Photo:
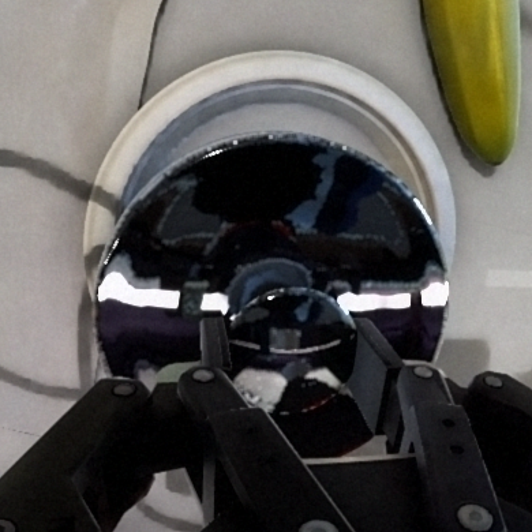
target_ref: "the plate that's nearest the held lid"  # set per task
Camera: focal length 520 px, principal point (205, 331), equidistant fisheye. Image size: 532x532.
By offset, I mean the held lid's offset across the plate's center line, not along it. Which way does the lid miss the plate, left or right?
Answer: left
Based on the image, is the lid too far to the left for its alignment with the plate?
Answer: Yes
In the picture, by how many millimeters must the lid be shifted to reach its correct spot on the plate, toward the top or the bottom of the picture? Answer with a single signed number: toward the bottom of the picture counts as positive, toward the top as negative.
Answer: -19.8 mm
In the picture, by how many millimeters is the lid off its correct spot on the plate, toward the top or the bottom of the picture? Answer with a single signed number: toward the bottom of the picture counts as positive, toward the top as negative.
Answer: +19.8 mm
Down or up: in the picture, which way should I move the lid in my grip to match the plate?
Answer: up
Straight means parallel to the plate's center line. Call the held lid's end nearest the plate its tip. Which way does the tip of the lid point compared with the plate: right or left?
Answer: Right
